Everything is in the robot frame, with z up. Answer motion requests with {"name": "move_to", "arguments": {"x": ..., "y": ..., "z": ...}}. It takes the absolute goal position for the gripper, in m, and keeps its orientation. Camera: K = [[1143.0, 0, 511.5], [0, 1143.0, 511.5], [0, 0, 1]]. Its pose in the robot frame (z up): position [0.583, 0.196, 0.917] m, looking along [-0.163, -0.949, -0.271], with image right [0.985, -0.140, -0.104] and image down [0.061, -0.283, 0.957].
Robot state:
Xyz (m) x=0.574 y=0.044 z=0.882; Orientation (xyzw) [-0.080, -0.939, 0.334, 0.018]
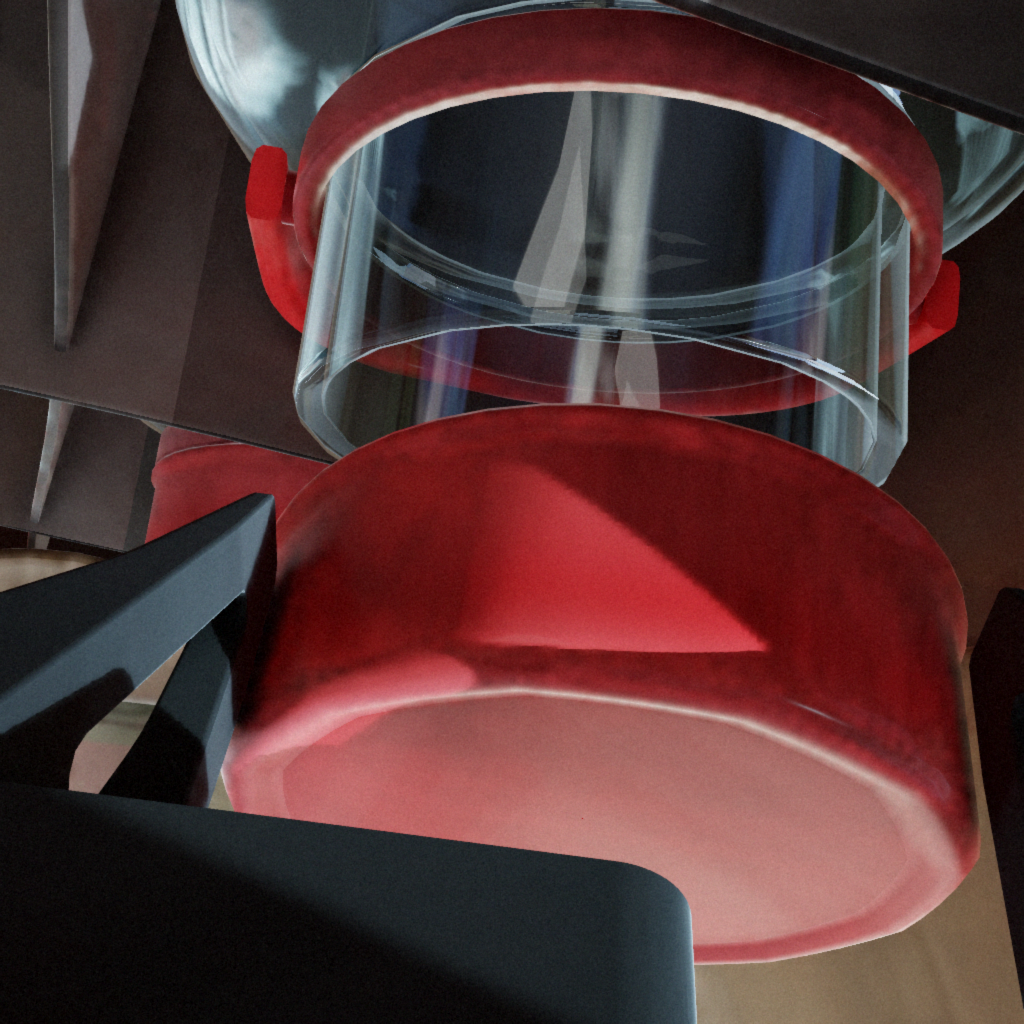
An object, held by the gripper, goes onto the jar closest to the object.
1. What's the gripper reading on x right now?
0.574
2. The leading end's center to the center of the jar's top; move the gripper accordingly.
{"name": "move_to", "arguments": {"x": 0.570, "y": 0.048, "z": 0.853}}
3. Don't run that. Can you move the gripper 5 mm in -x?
{"name": "move_to", "arguments": {"x": 0.569, "y": 0.044, "z": 0.882}}
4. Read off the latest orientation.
[-0.080, -0.939, 0.334, 0.018]
